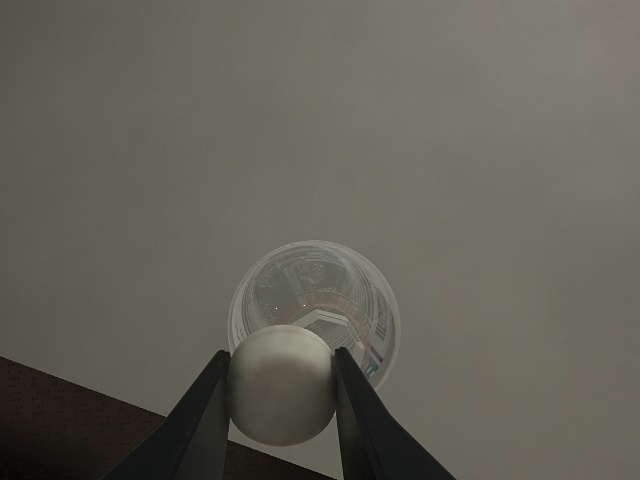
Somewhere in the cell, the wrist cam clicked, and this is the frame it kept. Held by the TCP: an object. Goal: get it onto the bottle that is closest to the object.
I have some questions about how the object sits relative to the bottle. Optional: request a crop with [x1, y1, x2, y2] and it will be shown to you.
[180, 240, 420, 480]
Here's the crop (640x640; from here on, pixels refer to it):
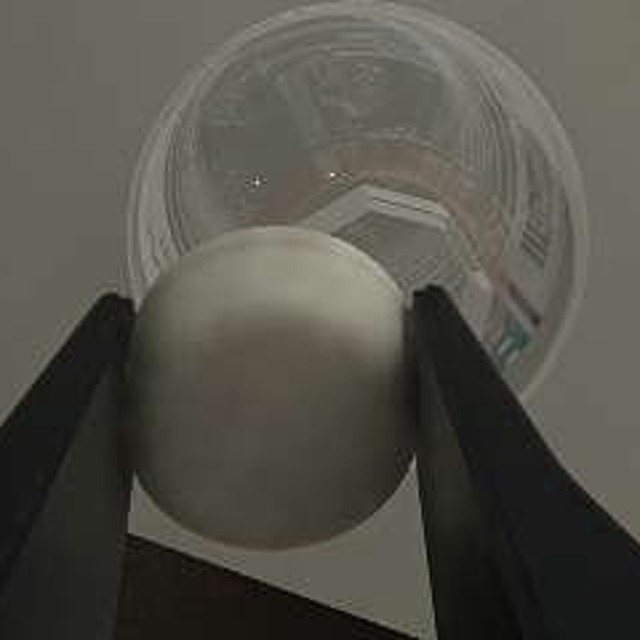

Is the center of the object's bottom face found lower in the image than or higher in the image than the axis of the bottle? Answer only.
Lower

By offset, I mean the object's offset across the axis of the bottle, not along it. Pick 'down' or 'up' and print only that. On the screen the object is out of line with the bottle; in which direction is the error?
down

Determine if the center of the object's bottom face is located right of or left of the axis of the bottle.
Left

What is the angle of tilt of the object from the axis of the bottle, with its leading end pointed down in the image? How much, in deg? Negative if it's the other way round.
-17

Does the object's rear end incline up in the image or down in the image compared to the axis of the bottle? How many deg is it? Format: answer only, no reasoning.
17° down

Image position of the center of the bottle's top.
(384, 307)

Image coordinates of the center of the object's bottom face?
(274, 357)

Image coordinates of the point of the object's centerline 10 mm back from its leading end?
(272, 416)

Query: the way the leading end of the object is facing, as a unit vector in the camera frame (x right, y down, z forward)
[-0.06, -0.28, 0.96]

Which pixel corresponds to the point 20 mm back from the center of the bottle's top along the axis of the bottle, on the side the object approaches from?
(401, 357)

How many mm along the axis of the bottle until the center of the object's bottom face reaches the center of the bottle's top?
Hard to tell from nearly end-on: about 0 to 15 mm. A side view would settle it.

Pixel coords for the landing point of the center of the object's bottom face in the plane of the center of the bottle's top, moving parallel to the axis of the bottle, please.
(274, 339)

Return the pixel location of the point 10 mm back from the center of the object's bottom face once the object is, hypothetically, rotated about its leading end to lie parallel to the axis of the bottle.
(273, 386)
